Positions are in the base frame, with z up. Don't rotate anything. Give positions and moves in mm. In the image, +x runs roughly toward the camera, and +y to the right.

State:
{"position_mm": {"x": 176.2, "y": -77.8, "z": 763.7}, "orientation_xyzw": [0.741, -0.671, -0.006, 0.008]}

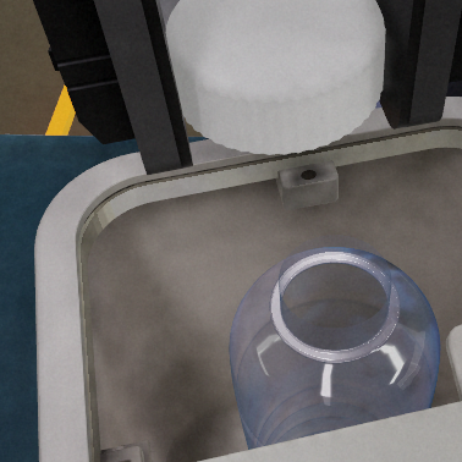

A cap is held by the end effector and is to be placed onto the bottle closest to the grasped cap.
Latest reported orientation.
[0.741, -0.671, -0.006, 0.008]
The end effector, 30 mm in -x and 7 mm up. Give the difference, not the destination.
{"x": -30.0, "y": 0.0, "z": 7.0}
